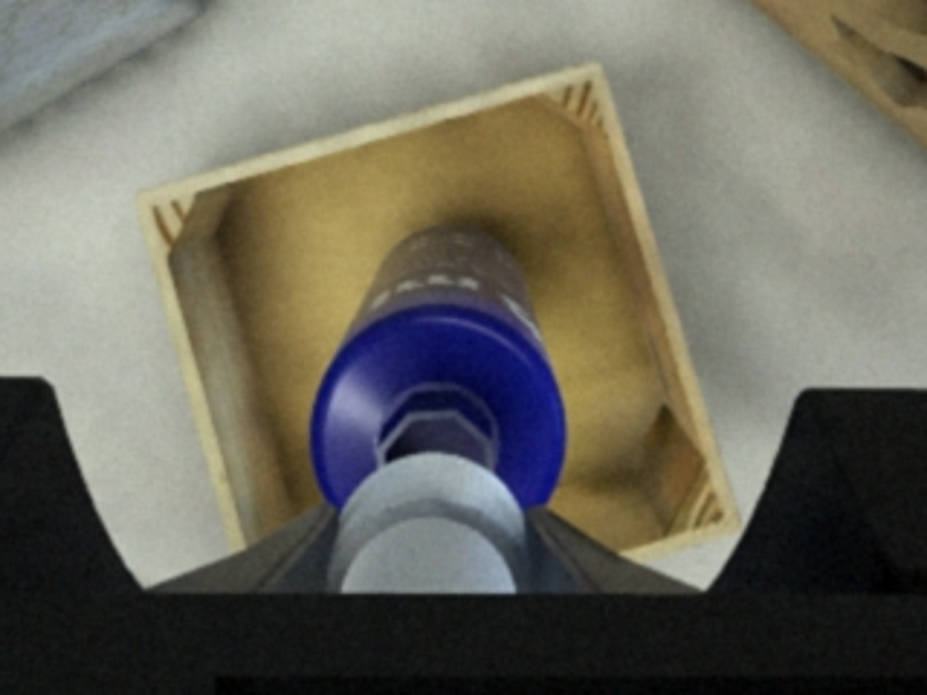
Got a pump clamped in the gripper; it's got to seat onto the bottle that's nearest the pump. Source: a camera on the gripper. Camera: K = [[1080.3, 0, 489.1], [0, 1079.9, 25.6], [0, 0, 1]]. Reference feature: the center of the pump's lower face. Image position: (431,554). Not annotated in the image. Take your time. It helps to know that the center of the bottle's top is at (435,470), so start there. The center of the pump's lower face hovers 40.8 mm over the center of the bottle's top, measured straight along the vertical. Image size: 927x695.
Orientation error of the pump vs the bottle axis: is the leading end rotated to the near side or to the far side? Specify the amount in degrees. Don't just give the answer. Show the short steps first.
If it were straight, the pump would be seen about 22° from end-on
It's seen about 21° from end-on
Its tail end leans 22 - 21 = 1° to the near side, so its leading end points to the far side
Answer: Far side, 1 deg
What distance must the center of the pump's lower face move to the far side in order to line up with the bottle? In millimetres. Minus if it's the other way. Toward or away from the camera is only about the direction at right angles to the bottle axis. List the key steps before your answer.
Leading end at (431,554), bottle at (435,470)
Gap along the axis ≈ 40.8 mm
Pushed straight on, it lands at (437,458)
Its miss has a component of 12.3 px to the near side
Scale that way ≈ 5.79 px/mm
Offset = 12.3 / 5.79 = 2.1 mm
Answer: 2.1
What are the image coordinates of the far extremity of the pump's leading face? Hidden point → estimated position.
(424,658)
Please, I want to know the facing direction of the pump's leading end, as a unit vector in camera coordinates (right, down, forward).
[-0.03, 0.08, 1.00]
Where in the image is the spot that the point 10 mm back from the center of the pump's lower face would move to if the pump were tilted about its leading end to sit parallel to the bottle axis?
(429,586)
